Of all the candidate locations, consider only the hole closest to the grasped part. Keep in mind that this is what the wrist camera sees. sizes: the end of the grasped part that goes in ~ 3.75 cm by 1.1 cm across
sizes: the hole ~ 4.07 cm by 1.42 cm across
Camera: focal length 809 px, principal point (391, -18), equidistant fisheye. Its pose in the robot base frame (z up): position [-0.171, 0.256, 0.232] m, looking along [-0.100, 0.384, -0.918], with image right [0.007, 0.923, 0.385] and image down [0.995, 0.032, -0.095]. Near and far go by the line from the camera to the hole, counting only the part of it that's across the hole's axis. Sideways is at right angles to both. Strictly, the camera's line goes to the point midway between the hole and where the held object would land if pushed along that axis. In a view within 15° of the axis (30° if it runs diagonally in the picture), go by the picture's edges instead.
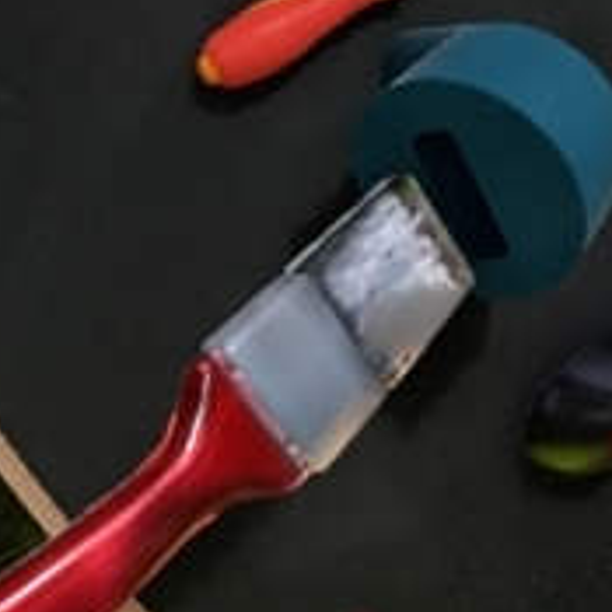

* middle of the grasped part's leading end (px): (434, 228)
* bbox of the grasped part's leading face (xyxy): [392, 172, 475, 281]
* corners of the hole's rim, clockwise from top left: (408, 136), (449, 127), (513, 256), (472, 261)
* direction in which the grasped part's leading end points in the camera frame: [0.52, -0.32, 0.79]
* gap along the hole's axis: 6 mm
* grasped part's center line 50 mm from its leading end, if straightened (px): (323, 348)
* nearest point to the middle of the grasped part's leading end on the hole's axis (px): (450, 210)
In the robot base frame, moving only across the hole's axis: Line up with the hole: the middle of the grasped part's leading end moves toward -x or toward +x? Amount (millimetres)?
-x, 6 mm
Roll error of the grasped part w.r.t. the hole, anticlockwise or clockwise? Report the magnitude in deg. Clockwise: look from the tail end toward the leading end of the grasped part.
anticlockwise, 5.7 degrees
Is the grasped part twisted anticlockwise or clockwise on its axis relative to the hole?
anticlockwise
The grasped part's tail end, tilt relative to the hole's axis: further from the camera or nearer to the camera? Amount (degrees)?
nearer, 1.6 degrees
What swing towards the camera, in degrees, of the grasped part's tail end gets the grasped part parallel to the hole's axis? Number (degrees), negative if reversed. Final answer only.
-1.6
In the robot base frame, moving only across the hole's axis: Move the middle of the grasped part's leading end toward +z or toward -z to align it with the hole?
+z
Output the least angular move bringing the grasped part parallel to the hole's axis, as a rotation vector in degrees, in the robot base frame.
[1, 1, 1]
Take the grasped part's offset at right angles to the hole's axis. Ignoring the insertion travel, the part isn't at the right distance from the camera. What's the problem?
It's too far from the camera.
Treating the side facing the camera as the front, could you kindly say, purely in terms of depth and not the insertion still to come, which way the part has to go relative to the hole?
Toward the front
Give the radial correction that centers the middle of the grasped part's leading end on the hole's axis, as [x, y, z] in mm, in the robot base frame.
[-6.2, 1.2, 7.4]
